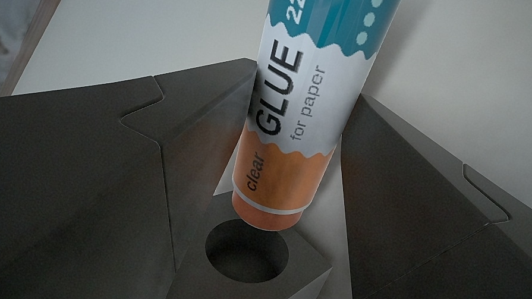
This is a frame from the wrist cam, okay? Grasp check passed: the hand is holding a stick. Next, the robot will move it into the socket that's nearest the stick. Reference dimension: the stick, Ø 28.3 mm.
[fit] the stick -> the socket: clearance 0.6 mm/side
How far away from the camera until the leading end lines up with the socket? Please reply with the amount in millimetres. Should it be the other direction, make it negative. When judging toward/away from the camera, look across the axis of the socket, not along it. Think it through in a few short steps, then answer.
Leading end at [266, 207], socket at [248, 247]
Gap along the axis ≈ 11.2 mm
Pushed straight in, it lands at [259, 229]
Its miss has a component of 19.5 px away from the camera
Scale that way ≈ 1.94 px/mm
Offset = 19.5 / 1.94 = 10.1 mm
Final answer: -10.1

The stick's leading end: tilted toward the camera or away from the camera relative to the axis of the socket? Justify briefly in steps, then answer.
Leading end at [266, 207]
50 mm back along its center line: [309, 75]
If it were straight, that would be at [308, 70]
The difference has a component of 3.4 px toward the camera
At about 0.65 px/mm, that's 3.4 / 0.65 = 5.2 mm
Its rear end leans asin(5.2 / 50) = 6° that way, so its leading end points away from the camera
Final answer: away

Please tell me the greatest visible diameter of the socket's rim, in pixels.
85 px

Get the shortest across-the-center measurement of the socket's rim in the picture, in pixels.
63 px

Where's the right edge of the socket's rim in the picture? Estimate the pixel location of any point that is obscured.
[288, 258]

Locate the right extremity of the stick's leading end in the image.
[297, 216]

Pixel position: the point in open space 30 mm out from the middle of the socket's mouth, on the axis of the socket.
[269, 177]
